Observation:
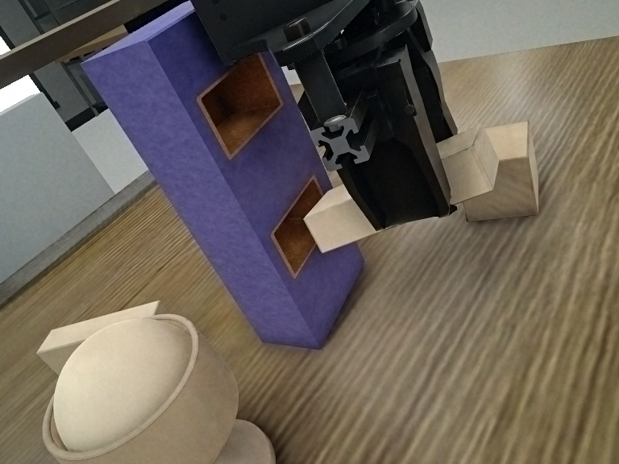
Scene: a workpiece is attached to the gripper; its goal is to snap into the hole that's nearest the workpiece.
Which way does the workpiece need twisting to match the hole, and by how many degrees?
Counterclockwise, 14°
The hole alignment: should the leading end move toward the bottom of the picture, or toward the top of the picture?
Down
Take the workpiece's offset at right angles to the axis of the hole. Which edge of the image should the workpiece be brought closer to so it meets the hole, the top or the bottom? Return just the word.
bottom
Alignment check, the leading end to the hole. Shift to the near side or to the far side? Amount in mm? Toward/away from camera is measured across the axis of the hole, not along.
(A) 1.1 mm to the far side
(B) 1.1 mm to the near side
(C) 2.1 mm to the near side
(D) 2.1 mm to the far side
D
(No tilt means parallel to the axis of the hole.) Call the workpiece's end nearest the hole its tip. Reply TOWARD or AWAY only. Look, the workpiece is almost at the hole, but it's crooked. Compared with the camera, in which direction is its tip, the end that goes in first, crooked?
TOWARD
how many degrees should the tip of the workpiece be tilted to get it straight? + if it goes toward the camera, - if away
-3°
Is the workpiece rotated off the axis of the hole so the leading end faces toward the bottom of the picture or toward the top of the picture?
Down
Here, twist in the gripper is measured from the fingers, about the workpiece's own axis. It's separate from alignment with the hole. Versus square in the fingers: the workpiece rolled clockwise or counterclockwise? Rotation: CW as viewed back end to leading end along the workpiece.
Clockwise
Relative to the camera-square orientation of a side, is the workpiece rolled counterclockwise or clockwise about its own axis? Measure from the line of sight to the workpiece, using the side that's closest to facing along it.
Counterclockwise
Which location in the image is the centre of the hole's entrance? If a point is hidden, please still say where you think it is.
(304, 224)
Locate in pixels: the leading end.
(324, 221)
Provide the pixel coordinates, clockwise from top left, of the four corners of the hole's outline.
(313, 177), (331, 217), (295, 275), (273, 233)
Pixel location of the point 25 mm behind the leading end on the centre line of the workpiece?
(384, 196)
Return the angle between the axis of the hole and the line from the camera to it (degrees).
55
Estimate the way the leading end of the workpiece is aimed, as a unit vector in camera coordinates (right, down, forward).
[-0.80, 0.32, 0.50]
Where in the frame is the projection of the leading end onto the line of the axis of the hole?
(327, 224)
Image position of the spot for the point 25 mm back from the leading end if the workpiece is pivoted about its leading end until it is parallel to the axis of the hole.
(387, 218)
